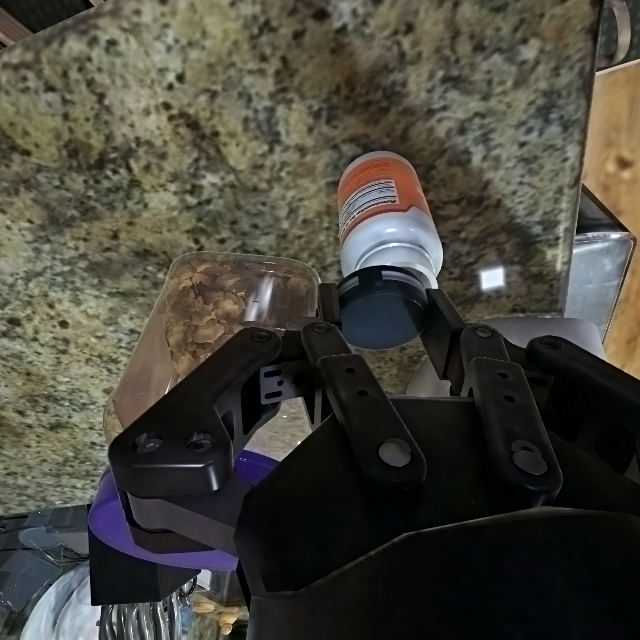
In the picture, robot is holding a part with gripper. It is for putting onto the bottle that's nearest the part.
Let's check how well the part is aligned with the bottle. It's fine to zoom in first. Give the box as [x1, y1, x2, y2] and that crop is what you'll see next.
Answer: [270, 180, 500, 410]
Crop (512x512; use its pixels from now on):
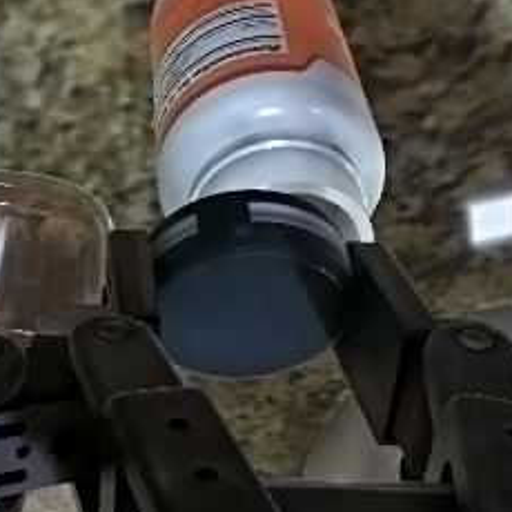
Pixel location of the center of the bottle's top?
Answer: (283, 253)
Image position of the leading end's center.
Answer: (240, 263)
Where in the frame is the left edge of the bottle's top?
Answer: (194, 268)
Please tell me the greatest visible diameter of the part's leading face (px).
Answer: 207 px
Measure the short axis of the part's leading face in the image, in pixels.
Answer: 137 px
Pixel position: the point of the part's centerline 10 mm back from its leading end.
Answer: (245, 304)
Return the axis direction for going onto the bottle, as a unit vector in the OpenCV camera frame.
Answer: [0.01, -0.69, 0.72]
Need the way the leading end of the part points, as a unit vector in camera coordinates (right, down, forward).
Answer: [0.00, -0.77, 0.64]
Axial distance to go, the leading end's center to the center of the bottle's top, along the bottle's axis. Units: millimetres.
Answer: 11.9 mm
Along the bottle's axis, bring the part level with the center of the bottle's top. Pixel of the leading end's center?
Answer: (235, 224)
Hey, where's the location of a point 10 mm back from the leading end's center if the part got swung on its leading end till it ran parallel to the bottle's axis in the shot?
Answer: (245, 299)
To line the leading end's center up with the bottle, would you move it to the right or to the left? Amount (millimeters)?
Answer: Right, 8.5 mm
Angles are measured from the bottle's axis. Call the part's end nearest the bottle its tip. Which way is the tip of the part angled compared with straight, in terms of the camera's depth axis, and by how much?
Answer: Toward the camera, 7°
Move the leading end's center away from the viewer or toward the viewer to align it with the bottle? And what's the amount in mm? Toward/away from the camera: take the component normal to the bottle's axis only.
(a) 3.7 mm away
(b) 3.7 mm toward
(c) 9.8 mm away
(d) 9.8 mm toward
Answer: c
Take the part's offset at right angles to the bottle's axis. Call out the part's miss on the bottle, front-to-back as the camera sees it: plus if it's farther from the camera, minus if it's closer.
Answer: -9.8 mm
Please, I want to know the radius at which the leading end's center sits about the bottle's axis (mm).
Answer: 13.0 mm
